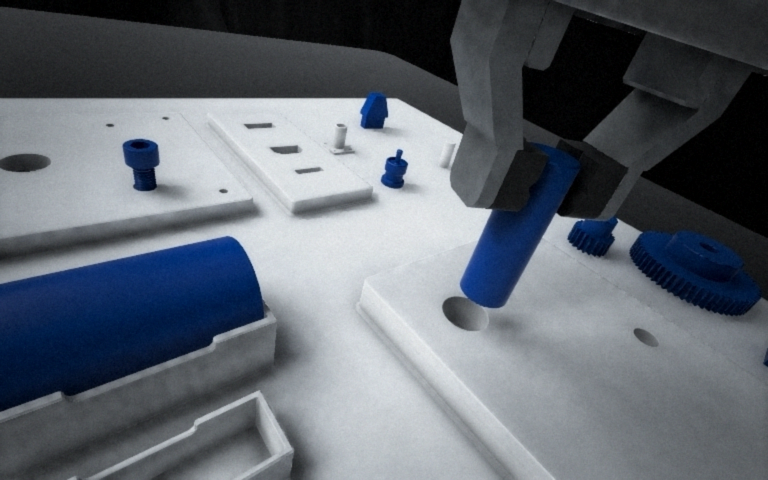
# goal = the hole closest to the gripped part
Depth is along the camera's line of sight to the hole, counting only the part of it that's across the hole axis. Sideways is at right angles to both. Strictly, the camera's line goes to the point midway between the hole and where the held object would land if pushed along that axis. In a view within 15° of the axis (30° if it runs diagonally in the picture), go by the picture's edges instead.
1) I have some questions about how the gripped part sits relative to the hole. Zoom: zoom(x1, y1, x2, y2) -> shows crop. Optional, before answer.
zoom(350, 80, 650, 380)
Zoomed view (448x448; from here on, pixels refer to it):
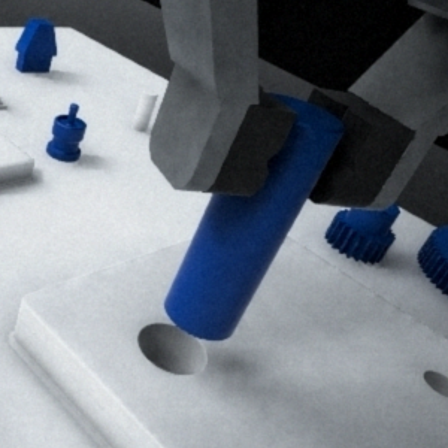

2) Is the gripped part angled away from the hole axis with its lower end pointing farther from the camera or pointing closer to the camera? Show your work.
If it were straight, the gripped part would be seen about 54° from end-on
It's seen about 56° from end-on
Its top leans 56 - 54 = 2° farther from the camera, so its lower end points closer to the camera
Final answer: closer

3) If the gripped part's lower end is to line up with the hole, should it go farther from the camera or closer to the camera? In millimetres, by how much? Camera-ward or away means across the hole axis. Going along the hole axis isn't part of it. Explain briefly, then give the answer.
Lower end at (198, 316), hole at (172, 347)
Gap along the axis ≈ 13.7 mm
Pushed straight in, it lands at (177, 359)
Its miss has a component of 8.6 px closer to the camera
Scale that way ≈ 2.71 px/mm
Offset = 8.6 / 2.71 = 3.2 mm
Final answer: farther, 3.2 mm

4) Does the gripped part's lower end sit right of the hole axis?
yes
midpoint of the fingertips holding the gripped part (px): (261, 190)
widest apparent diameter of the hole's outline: 73 px
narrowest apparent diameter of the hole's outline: 45 px
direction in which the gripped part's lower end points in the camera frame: [-0.24, 0.81, 0.53]
